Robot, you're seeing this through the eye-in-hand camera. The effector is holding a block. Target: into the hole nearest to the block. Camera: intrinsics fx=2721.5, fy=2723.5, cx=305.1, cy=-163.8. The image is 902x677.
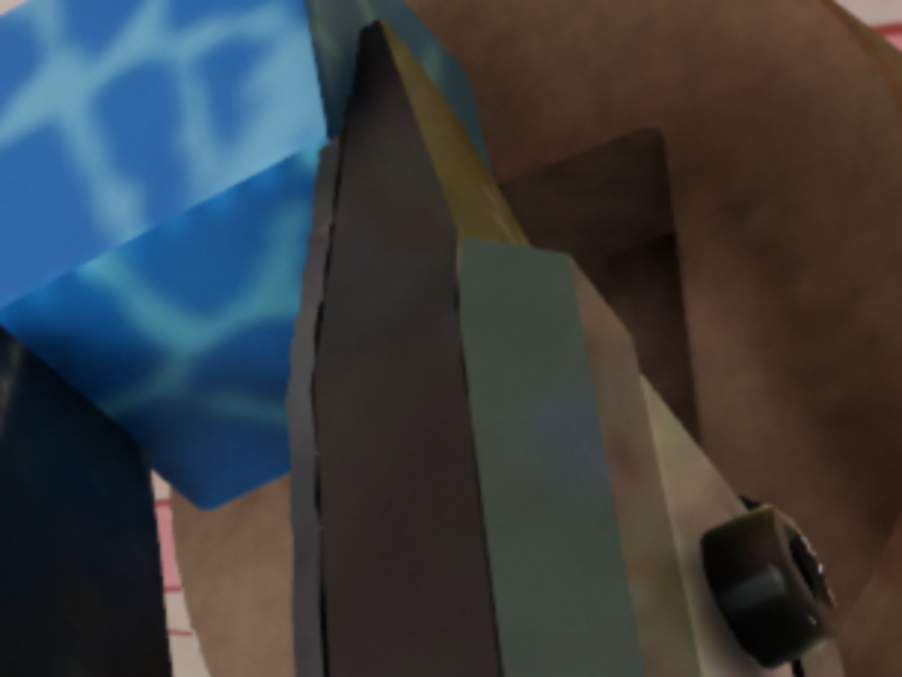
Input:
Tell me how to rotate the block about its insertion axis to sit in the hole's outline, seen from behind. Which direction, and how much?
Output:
Clockwise, 13 degrees

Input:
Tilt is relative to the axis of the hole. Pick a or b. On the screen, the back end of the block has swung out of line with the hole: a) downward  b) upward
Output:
b

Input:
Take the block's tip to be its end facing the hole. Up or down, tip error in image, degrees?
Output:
Down 13°

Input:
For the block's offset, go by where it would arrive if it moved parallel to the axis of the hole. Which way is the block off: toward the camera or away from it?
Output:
Away from the camera, 3.3 mm.

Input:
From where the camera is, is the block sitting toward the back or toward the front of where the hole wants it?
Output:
back
